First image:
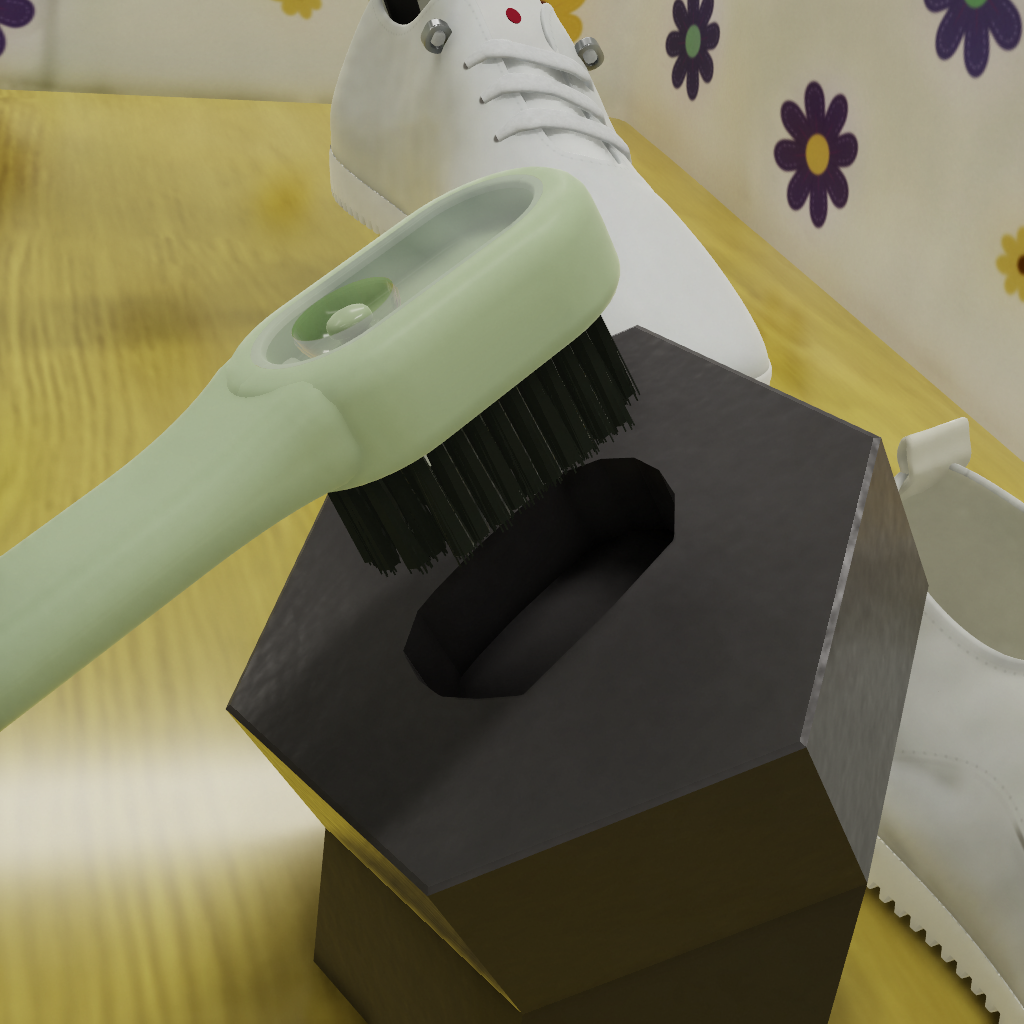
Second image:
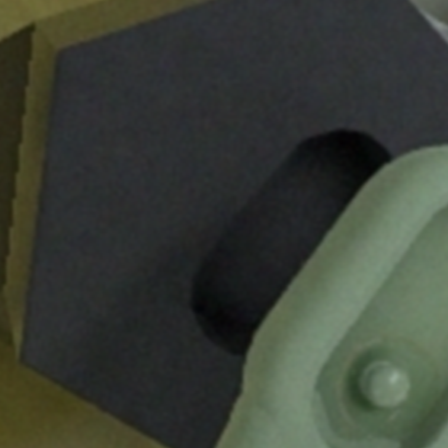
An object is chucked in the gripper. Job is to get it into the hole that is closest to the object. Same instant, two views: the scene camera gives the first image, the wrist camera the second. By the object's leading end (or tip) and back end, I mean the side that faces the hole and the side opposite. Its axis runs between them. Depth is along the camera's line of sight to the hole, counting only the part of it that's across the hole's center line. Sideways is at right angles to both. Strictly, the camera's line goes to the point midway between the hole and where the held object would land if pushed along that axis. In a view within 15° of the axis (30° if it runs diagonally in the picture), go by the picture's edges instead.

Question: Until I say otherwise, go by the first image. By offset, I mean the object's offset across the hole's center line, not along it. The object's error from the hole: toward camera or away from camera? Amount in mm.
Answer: Toward camera, 3.6 mm.
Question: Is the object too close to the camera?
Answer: Yes.
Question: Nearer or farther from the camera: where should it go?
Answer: farther
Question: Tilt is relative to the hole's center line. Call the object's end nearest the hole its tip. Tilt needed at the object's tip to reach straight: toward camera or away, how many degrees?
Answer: Away, 14°
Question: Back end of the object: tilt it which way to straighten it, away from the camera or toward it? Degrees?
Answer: Toward the camera, 14°
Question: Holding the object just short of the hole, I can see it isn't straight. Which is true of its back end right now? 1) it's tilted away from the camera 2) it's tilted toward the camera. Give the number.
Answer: 1
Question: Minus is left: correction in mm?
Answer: -2.6 mm
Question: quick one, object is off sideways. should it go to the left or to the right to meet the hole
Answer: to the left
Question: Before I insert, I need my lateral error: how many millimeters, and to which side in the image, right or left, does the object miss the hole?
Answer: 2.6 mm, right
